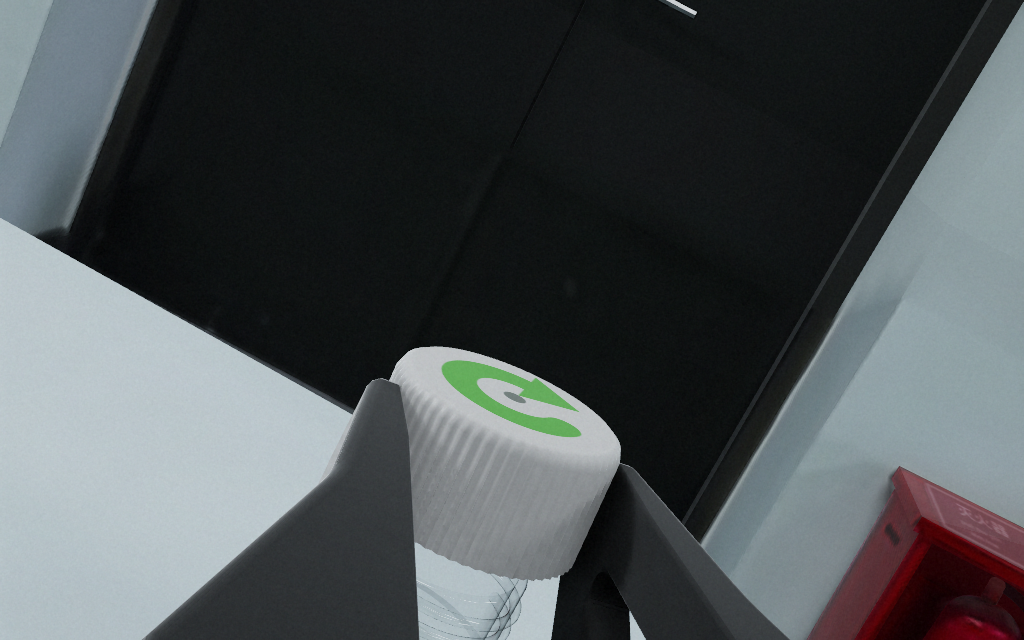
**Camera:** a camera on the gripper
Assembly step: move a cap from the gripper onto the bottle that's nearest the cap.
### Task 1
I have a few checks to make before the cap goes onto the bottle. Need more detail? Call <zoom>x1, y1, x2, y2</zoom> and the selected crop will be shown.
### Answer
<zoom>280, 220, 700, 640</zoom>
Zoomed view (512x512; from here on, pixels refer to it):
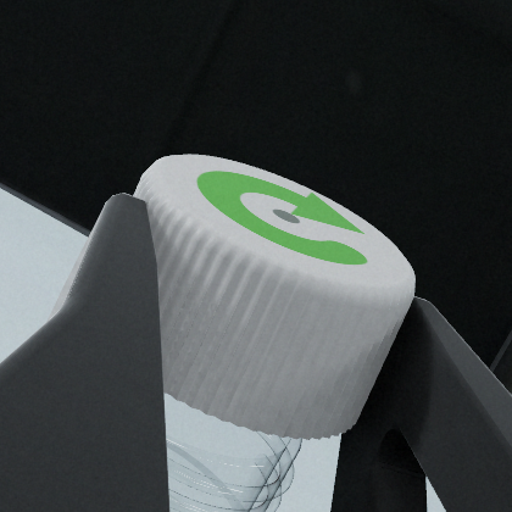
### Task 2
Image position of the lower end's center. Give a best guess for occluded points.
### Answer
(224, 355)
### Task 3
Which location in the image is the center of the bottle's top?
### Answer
(191, 384)
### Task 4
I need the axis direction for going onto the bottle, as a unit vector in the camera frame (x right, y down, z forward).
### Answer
[-0.44, 0.85, 0.28]
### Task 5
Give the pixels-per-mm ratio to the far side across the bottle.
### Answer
4.2
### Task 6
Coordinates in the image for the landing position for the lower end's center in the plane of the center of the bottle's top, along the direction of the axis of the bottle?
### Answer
(203, 393)
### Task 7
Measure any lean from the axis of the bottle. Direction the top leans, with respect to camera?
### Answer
Away from the camera.
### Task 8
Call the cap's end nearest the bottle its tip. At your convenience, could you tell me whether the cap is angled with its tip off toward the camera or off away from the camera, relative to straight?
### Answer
Toward
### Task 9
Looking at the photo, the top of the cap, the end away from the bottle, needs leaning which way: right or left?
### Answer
right
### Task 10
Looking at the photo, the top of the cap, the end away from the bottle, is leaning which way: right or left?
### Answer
left
